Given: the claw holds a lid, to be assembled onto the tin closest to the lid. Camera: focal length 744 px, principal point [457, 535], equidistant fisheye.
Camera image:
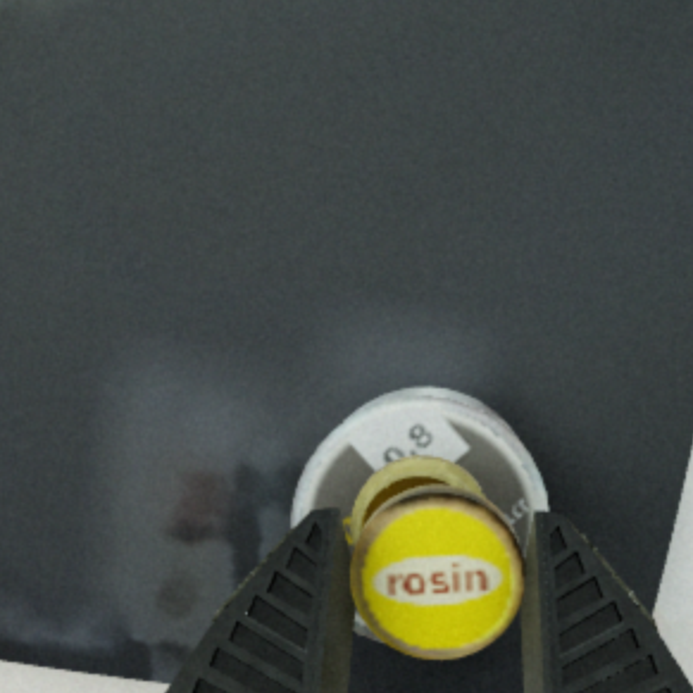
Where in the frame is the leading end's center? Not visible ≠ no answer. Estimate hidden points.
[438, 567]

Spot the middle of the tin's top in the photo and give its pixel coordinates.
[419, 535]

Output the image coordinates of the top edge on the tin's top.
[419, 470]

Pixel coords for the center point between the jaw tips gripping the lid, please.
[437, 551]

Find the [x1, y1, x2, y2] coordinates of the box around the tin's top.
[353, 470, 485, 598]

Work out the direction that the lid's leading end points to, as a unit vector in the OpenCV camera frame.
[0.00, -0.26, 0.96]

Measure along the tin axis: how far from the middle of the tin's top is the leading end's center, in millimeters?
Can't tell exactly from nearly end-on: probably 11 to 27 mm. A side view would settle it.

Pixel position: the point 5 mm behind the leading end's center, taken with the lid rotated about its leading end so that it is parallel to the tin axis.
[438, 575]

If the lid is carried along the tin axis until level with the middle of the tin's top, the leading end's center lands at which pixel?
[439, 538]

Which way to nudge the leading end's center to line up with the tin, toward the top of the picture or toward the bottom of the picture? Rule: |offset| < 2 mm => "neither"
neither

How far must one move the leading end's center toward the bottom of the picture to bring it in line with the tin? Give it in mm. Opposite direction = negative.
-0.6

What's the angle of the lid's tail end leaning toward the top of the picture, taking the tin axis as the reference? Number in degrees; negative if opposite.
-1

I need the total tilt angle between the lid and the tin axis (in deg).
1 degree
